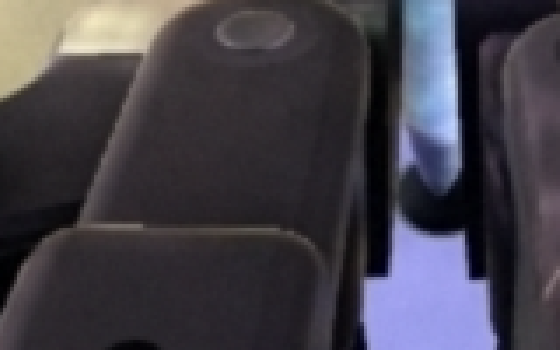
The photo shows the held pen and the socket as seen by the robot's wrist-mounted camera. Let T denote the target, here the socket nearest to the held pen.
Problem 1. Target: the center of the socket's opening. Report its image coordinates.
(442,194)
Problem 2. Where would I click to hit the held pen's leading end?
(439,194)
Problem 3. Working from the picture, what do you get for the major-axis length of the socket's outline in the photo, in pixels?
90
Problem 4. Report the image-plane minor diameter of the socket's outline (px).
77
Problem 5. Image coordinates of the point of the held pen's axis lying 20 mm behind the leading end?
(439,134)
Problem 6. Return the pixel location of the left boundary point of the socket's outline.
(397,193)
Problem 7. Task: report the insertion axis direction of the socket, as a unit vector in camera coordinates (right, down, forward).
[-0.03, 0.54, 0.84]
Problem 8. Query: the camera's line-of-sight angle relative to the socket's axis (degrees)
28
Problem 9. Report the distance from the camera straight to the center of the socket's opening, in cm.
20.0 cm
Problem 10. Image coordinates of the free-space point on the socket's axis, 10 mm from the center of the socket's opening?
(442,155)
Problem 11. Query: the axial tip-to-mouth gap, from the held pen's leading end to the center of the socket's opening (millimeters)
1
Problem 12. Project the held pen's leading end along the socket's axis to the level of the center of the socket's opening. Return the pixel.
(439,198)
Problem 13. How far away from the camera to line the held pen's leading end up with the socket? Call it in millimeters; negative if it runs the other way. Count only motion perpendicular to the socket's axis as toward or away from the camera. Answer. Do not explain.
1
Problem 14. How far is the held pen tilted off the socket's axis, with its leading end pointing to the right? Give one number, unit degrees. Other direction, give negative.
1
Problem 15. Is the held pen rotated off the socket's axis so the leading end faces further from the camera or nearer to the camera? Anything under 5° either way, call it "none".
further
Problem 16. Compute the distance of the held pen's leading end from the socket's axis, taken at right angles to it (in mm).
1
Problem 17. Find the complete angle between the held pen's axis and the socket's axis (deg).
8
